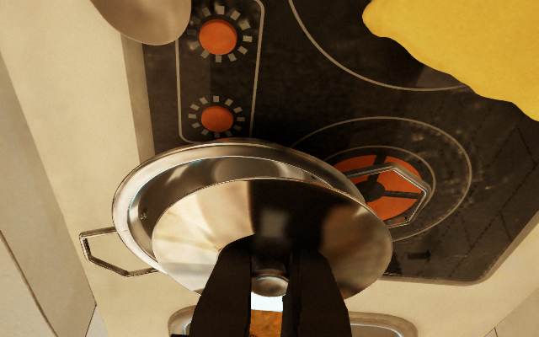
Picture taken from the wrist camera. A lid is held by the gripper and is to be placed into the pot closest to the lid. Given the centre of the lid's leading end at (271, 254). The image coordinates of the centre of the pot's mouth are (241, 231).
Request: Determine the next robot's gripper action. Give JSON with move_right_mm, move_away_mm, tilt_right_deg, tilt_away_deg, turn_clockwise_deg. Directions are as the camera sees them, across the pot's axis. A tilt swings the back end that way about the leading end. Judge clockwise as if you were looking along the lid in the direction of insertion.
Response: {"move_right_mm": -11.6, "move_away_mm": 17.8, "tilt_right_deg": 1, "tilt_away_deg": 1, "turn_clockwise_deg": 0}

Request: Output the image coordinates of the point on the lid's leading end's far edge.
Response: (266, 309)

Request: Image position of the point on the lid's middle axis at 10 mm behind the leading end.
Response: (270, 280)

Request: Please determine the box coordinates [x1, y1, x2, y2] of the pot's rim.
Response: [131, 157, 350, 284]

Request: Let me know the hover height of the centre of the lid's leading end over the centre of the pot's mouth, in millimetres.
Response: 20.9 mm

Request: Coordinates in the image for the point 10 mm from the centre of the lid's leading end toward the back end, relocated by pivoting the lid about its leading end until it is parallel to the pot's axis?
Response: (270, 280)

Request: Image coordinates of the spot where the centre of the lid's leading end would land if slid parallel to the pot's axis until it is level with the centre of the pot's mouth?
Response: (272, 206)

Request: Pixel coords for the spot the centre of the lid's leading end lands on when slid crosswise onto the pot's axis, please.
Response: (238, 278)
